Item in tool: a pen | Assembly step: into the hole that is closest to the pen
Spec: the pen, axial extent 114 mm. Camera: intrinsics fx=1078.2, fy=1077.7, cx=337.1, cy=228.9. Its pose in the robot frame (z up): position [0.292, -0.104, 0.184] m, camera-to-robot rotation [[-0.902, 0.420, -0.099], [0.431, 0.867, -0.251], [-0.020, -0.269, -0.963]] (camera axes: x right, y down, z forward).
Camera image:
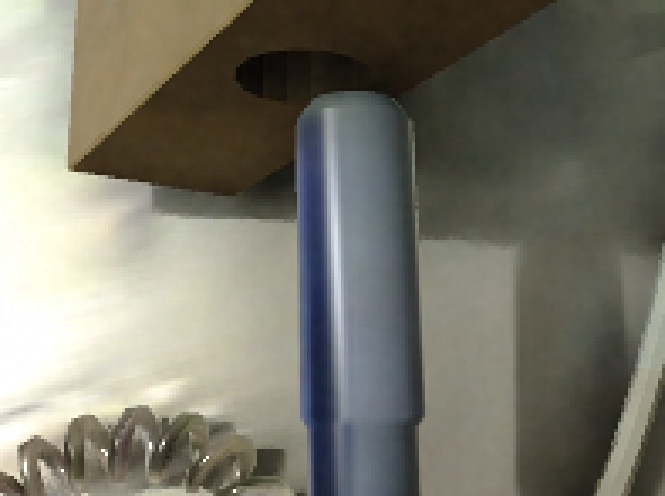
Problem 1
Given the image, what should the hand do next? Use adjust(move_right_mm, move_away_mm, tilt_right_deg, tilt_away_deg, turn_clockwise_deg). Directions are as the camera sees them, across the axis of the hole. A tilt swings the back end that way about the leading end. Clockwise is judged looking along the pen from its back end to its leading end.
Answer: adjust(-5.5, -1.5, -1, -4, 0)
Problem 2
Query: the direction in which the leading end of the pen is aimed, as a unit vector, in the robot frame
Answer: [-0.41, -0.91, 0.07]
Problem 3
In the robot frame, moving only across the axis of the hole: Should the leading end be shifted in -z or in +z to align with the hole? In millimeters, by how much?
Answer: +z, 2 mm
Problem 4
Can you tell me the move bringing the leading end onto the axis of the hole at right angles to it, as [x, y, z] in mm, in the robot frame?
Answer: [4.9, -2.3, 1.6]
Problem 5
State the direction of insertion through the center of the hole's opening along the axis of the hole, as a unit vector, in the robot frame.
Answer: [-0.42, -0.91, 0.00]
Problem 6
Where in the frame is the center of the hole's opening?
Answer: (304, 78)
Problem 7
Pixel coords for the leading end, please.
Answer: (353, 104)
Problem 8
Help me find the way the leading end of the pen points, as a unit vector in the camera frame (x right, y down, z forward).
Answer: [-0.03, -0.98, 0.20]
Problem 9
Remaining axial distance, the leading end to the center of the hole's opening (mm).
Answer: 3 mm
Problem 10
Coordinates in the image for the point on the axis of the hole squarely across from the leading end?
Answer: (304, 99)
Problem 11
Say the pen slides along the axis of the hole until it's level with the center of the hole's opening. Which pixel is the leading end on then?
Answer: (353, 83)
